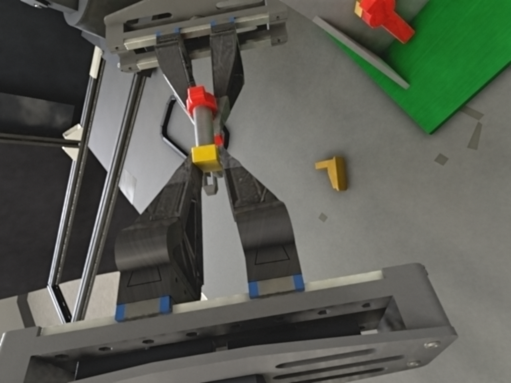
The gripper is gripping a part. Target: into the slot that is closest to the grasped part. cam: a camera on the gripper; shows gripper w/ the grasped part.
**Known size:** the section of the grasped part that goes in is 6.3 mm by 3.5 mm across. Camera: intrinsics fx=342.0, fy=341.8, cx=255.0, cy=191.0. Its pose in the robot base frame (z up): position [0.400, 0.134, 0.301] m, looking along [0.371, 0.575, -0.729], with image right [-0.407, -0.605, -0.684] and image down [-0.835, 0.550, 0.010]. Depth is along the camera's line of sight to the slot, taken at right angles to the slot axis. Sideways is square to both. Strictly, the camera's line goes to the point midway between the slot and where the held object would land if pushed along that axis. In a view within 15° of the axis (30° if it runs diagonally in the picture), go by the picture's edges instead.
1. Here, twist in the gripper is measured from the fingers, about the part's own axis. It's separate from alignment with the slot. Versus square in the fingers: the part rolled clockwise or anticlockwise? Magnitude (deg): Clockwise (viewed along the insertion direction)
3° clockwise
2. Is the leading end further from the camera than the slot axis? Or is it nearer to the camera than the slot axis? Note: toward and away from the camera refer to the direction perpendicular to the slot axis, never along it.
nearer
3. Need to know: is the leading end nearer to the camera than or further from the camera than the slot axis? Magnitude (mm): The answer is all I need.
4.2 mm nearer
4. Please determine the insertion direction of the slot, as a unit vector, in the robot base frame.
[0.00, 0.67, -0.74]
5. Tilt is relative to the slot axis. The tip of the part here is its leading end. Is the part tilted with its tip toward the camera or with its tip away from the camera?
It's tilted 11° with its tip away from the camera.
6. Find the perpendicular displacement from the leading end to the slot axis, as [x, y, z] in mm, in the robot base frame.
[3.7, 6.0, 5.4]
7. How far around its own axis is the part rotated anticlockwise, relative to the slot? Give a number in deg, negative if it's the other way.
-2
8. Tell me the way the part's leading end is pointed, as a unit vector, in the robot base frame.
[0.19, 0.62, -0.76]
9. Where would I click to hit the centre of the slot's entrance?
[207, 177]
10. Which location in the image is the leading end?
[220, 175]
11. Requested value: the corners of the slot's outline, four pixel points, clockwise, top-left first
[203, 171], [210, 170], [212, 184], [205, 185]
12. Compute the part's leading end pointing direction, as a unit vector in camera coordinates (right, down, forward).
[0.07, 0.18, 0.98]
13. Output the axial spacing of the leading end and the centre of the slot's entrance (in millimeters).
3.2
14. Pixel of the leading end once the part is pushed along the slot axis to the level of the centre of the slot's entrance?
[221, 177]
